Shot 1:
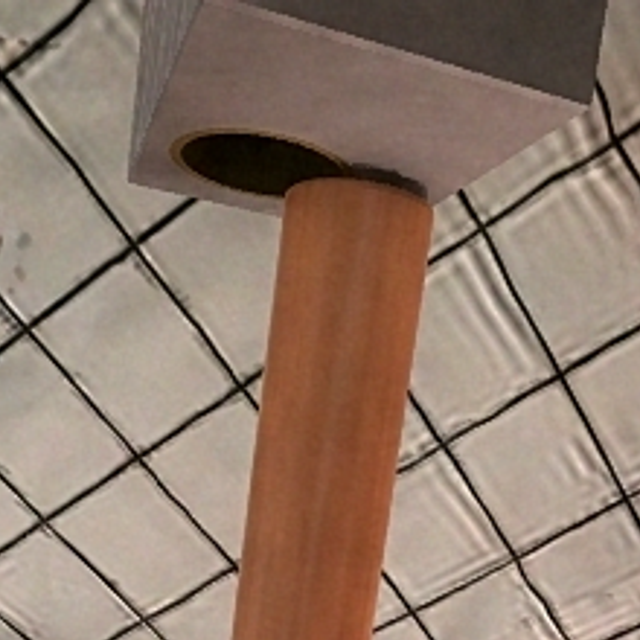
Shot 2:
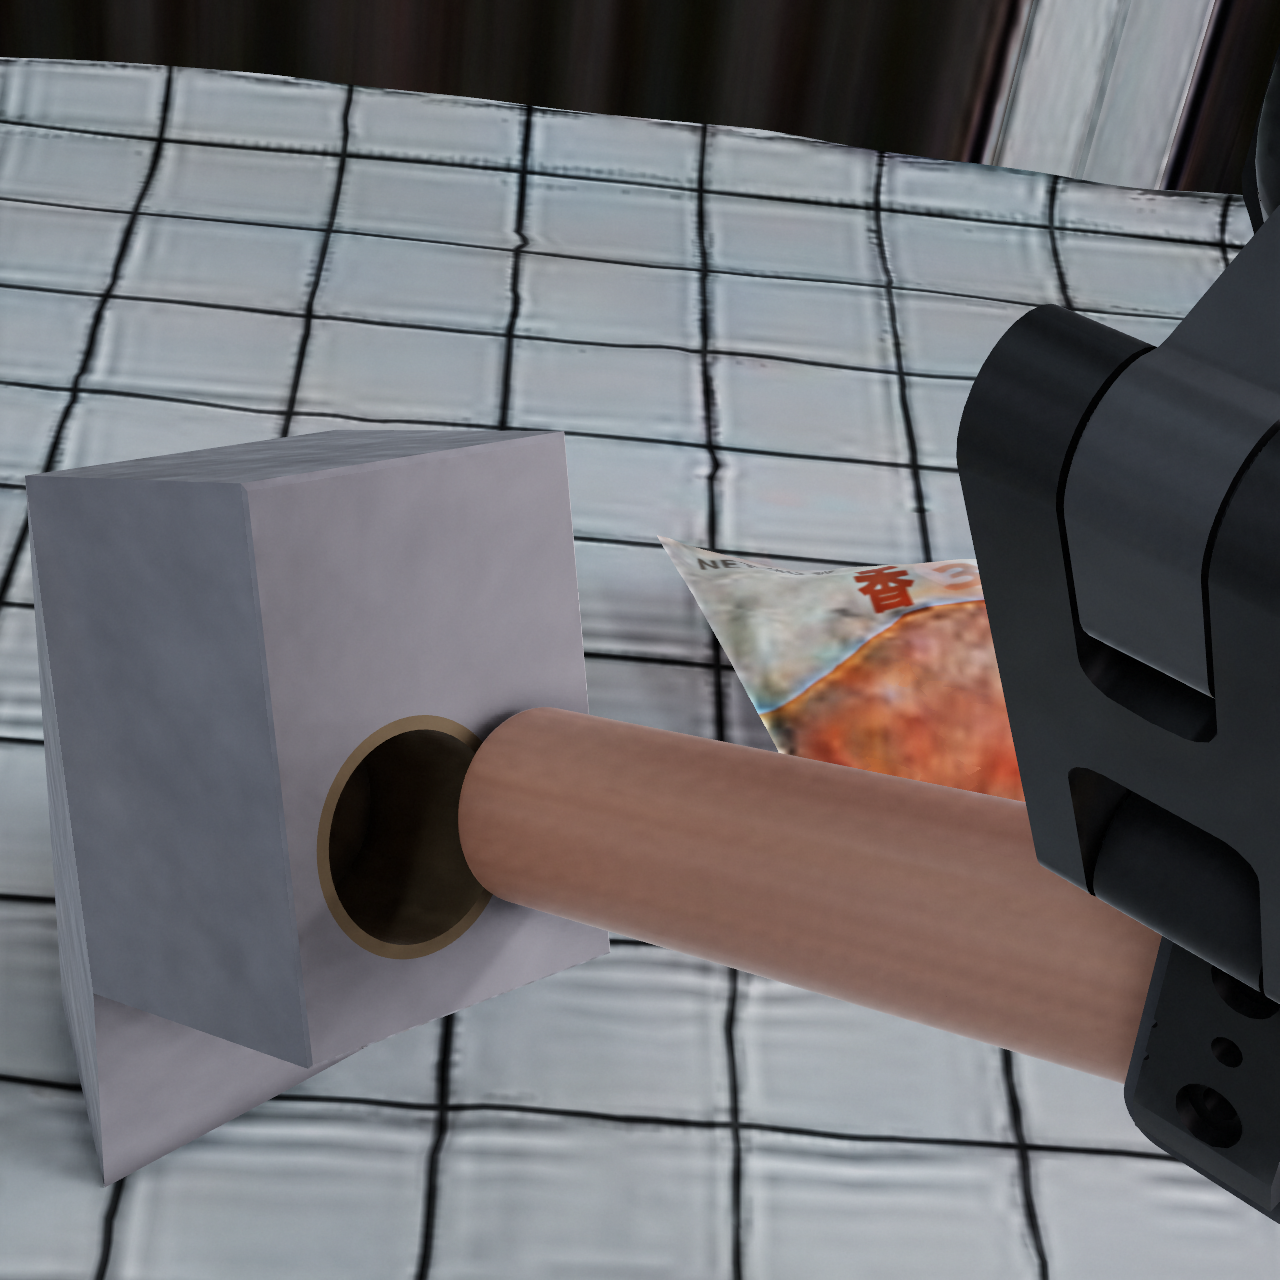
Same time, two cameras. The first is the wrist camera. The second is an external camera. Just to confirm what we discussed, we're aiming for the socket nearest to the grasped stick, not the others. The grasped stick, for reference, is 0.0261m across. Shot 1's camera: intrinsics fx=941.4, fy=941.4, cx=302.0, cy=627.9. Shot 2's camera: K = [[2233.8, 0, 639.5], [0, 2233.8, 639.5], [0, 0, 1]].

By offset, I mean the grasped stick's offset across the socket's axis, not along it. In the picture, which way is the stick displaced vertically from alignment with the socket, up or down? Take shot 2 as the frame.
Up
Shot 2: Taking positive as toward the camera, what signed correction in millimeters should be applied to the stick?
+16.2 mm
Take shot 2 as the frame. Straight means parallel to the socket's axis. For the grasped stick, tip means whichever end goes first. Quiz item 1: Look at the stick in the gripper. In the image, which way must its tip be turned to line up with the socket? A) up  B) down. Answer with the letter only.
B
